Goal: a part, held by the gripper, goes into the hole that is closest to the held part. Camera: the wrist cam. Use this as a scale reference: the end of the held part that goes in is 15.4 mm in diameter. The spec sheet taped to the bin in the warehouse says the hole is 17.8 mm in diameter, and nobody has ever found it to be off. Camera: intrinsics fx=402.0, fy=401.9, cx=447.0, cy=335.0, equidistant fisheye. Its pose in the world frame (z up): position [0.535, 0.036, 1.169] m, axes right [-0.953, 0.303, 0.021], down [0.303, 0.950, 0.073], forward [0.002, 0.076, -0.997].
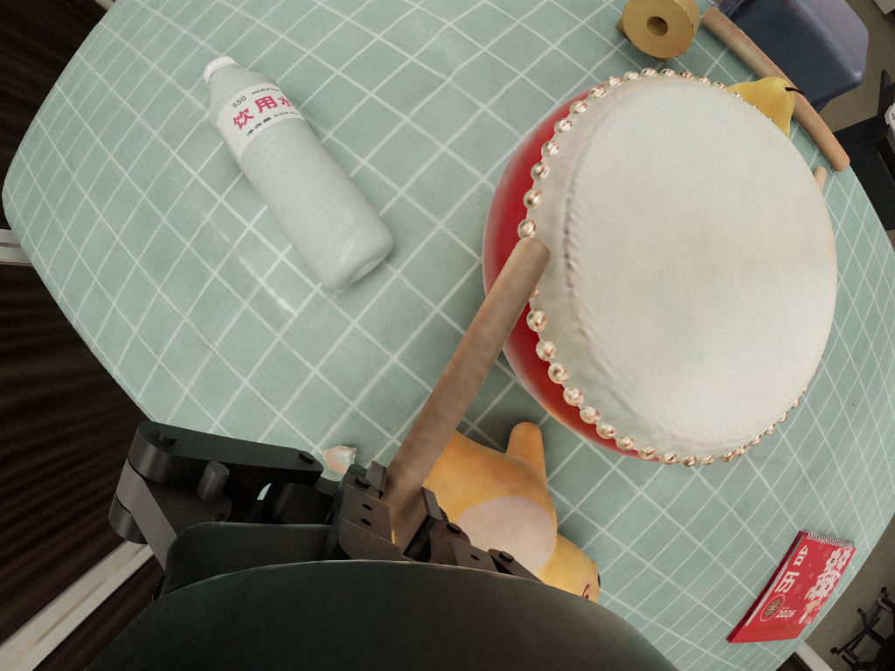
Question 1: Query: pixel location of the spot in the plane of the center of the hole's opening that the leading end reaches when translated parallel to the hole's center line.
(666, 31)
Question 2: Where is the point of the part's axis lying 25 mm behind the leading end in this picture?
(509, 294)
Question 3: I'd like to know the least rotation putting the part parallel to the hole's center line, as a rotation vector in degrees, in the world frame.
[6, -6, -4]
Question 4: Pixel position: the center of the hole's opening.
(657, 26)
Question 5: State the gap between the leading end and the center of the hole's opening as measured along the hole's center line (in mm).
243 mm
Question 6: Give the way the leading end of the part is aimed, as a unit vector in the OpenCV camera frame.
[0.50, -0.86, 0.07]
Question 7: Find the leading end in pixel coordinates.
(538, 243)
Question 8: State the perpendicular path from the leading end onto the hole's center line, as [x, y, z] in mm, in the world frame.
[5.3, -6.4, -1.0]
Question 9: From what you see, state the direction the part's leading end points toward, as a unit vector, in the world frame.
[-0.74, -0.66, -0.12]
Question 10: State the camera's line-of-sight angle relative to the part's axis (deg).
68 degrees
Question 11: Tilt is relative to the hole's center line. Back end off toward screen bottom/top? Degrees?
Toward screen bottom, 9°
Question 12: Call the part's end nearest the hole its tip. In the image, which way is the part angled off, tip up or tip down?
Tip up
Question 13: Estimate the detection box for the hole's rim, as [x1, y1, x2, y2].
[646, 16, 668, 36]
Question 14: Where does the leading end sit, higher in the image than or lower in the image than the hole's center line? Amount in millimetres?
lower, 1 mm
